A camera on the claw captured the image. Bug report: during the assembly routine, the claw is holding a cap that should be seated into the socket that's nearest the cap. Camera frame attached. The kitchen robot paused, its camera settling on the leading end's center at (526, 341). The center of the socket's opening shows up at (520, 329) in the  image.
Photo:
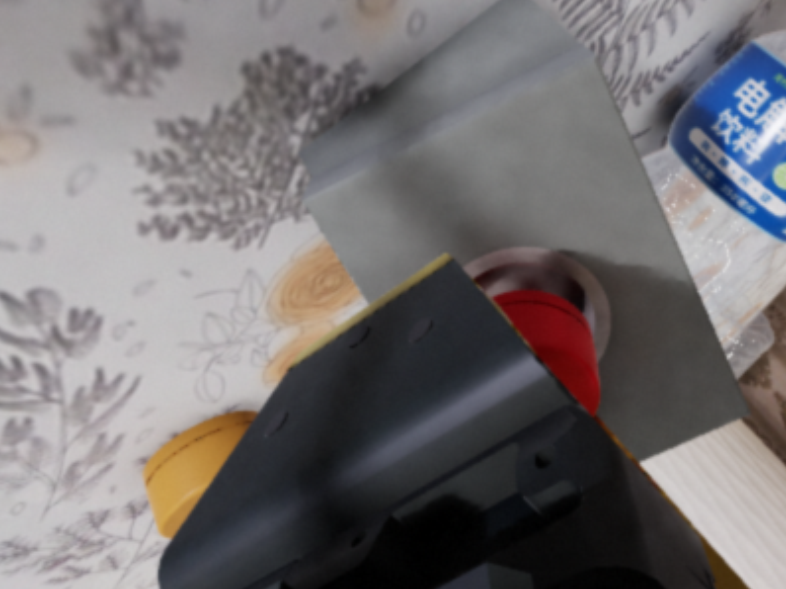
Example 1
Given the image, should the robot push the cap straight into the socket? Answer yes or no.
No. Swing the cap's tail end 8° right and 6° to the near side, pivoting on its leading end. Then slide it straight in.
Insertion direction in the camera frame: [-0.07, -0.32, 0.95]
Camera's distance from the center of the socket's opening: 15.5 cm
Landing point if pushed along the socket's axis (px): (524, 334)
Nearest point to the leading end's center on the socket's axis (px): (521, 337)
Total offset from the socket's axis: 1.6 mm
